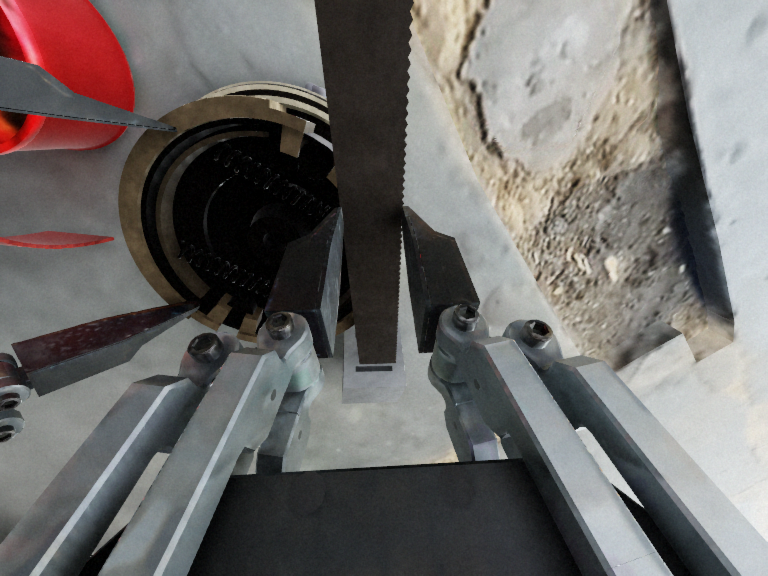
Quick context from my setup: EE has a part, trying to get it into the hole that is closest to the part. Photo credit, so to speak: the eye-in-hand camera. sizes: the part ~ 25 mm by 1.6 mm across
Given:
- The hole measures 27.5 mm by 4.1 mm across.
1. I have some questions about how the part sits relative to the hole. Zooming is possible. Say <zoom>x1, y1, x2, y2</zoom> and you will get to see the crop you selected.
<zoom>320, 260, 470, 410</zoom>
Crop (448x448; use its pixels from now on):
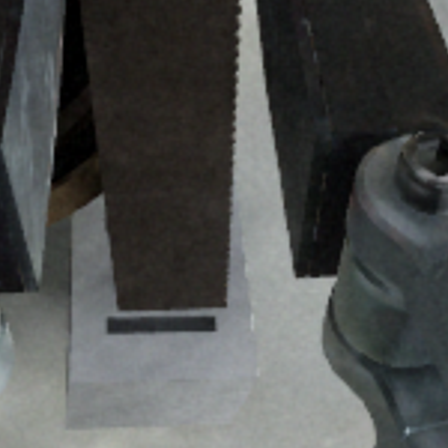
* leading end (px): (172, 307)
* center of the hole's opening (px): (161, 324)
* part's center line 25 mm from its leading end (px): (170, 242)
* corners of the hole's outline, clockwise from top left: (106, 317), (215, 315), (216, 331), (106, 333)
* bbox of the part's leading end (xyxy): [117, 301, 227, 312]
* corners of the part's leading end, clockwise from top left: (118, 305), (226, 301), (227, 308), (117, 312)
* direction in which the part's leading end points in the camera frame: [0.00, 0.73, 0.69]
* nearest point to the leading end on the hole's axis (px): (170, 295)
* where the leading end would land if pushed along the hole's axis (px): (163, 335)
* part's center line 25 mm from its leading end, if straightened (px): (187, 261)
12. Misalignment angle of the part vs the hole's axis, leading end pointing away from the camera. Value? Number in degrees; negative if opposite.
-7
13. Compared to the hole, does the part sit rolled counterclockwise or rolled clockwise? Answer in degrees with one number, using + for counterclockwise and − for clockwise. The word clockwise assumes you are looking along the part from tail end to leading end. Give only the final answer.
-2
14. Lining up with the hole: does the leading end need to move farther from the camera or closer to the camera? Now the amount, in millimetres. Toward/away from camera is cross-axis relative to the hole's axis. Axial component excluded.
2 mm farther
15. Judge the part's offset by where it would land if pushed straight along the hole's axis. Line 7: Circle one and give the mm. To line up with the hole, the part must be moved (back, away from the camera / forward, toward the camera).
Back, away from the camera, 2 mm
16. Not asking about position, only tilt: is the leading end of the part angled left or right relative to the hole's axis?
right
